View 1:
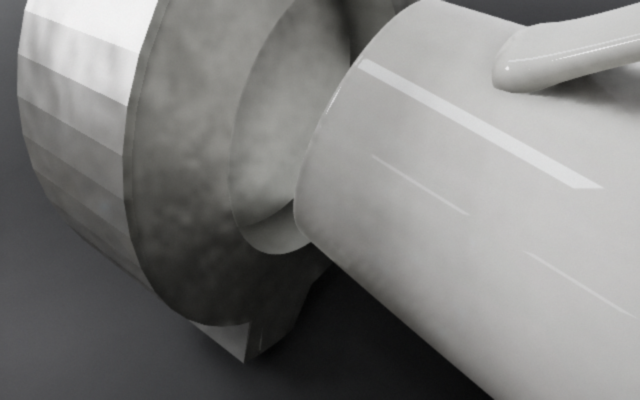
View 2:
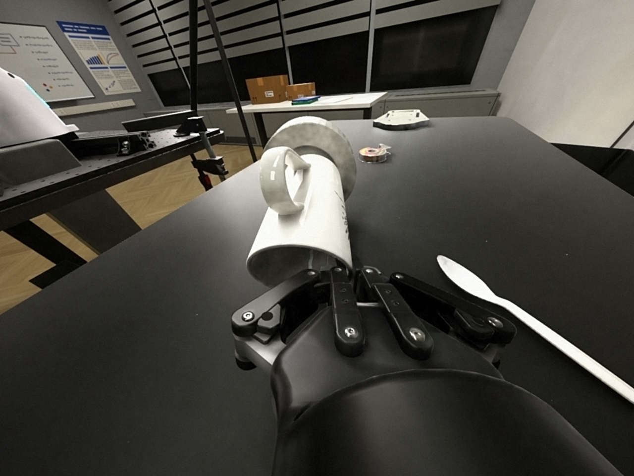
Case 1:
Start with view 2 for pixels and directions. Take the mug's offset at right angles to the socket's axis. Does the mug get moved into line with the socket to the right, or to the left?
left
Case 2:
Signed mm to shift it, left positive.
6.1 mm
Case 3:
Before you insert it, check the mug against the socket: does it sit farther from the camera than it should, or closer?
Closer
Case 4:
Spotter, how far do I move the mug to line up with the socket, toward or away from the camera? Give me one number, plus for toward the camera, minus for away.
-1.6 mm
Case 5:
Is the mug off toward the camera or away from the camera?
toward the camera
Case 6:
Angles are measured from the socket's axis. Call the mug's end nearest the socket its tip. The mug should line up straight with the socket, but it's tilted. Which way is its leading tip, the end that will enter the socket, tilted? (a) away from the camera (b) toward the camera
b
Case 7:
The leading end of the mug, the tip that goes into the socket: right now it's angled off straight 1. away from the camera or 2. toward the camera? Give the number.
2
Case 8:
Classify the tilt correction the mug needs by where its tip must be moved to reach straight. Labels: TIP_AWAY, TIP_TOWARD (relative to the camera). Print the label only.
TIP_AWAY
